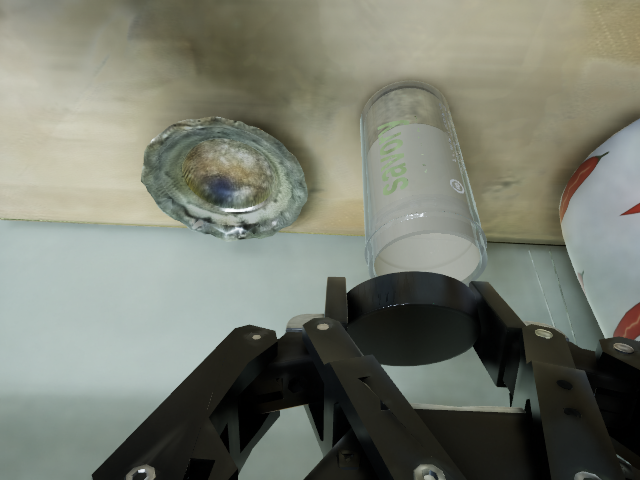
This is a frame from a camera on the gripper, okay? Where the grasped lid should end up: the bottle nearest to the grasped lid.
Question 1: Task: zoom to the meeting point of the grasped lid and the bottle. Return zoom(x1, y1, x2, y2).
zoom(300, 140, 570, 410)
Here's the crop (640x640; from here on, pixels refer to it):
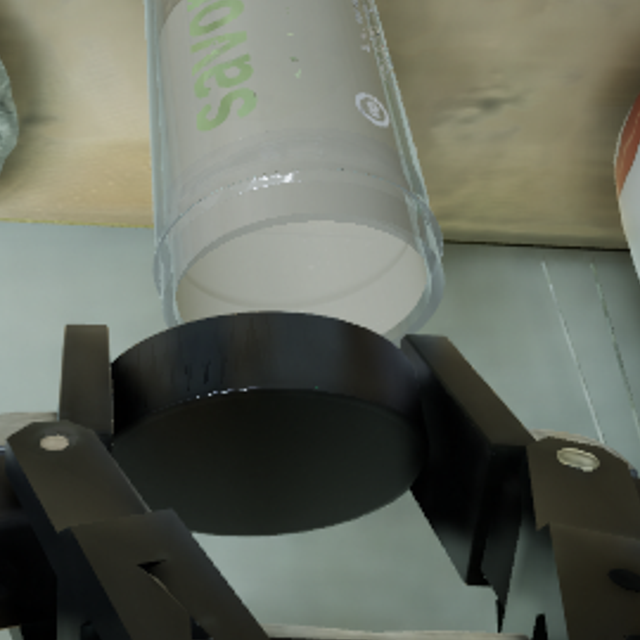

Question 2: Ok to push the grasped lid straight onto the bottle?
Not yet. Move the grasped lid 9.8 mm to the right and 3.6 mm nearer to the camera. Then push it straight on.
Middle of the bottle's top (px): (300, 302)
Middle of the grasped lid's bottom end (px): (251, 400)
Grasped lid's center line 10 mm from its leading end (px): (257, 456)
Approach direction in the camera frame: [0.03, -0.77, 0.64]
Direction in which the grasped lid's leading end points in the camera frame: [0.03, -0.78, 0.63]
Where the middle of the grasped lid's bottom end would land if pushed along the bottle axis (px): (242, 321)
